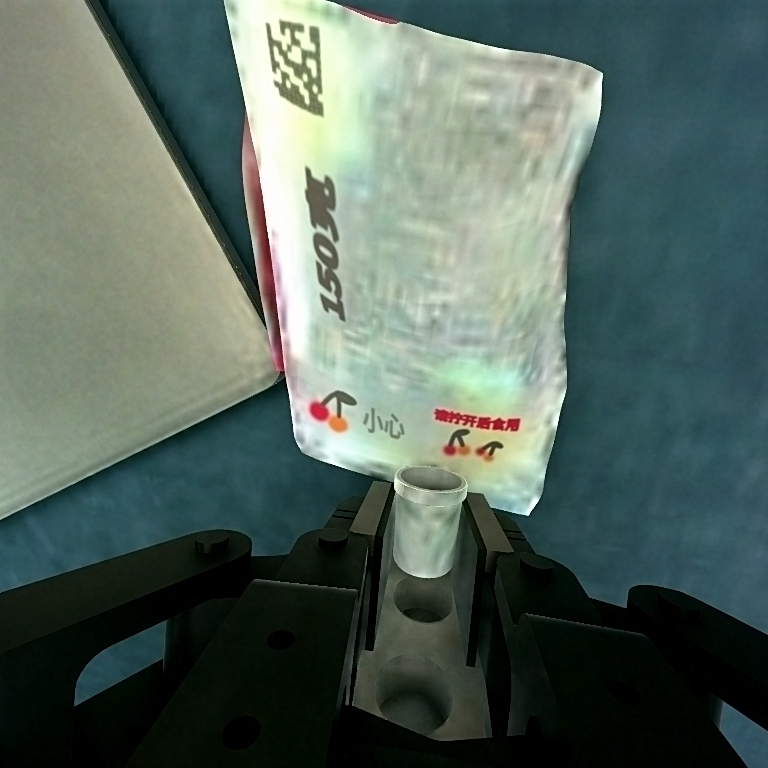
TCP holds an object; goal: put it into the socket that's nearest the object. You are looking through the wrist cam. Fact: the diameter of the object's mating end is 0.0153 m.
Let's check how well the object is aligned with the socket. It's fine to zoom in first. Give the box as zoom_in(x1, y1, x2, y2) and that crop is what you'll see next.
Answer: zoom_in(180, 328, 620, 768)
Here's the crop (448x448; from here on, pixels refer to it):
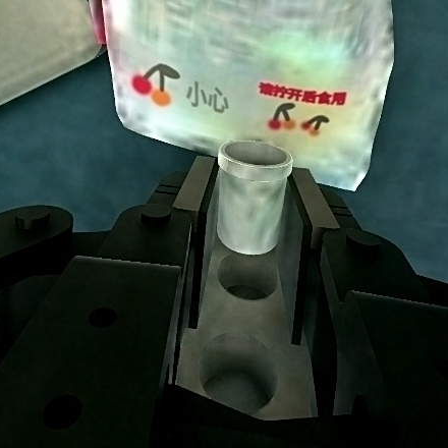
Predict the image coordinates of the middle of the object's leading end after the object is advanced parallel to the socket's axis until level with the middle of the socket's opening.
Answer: (238, 334)
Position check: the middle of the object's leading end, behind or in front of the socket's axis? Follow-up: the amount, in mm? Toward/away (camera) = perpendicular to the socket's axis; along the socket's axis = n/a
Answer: 8.9 mm behind
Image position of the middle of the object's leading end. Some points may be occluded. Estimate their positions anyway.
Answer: (246, 239)
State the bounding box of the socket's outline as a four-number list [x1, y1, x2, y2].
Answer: [198, 332, 278, 413]
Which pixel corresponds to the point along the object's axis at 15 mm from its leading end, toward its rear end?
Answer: (252, 180)
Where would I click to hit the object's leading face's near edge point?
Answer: (245, 257)
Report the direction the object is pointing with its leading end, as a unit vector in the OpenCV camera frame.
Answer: [-0.08, 0.99, 0.13]
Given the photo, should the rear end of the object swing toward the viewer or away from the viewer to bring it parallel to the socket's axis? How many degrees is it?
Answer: 7° toward
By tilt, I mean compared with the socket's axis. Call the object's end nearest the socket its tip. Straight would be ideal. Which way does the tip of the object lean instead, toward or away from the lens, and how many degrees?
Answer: Toward the lens, 7°
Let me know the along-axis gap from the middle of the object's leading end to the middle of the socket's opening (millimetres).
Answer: 28.7
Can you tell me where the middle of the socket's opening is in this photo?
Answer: (238, 368)
